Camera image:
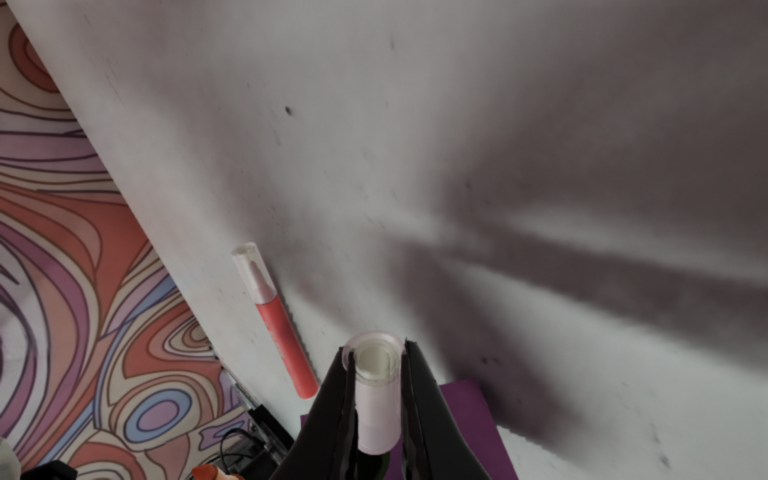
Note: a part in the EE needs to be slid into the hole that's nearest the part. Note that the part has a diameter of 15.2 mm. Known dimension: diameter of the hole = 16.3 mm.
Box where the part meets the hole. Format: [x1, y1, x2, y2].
[270, 260, 490, 480]
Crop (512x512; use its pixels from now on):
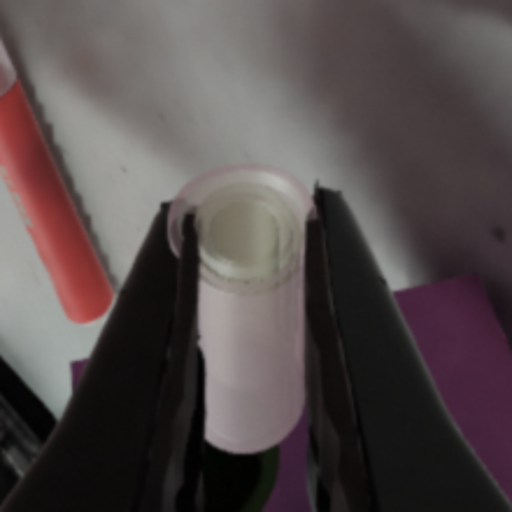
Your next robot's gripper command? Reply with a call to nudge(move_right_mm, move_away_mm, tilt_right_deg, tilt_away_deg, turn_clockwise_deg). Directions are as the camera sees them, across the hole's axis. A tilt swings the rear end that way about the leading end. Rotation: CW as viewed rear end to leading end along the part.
nudge(-6.2, -4.2, 0, -3, 0)
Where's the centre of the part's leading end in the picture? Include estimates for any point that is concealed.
(244, 389)
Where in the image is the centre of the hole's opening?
(199, 454)
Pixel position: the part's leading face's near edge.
(250, 454)
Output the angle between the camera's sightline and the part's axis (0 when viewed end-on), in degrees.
24 deg
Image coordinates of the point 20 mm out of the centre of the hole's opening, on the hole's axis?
(192, 390)
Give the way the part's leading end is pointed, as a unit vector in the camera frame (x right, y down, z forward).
[-0.01, 0.77, 0.64]
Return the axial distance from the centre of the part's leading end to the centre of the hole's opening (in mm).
8.2 mm
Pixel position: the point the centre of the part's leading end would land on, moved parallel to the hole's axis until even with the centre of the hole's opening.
(245, 414)
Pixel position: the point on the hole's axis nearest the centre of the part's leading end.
(196, 429)
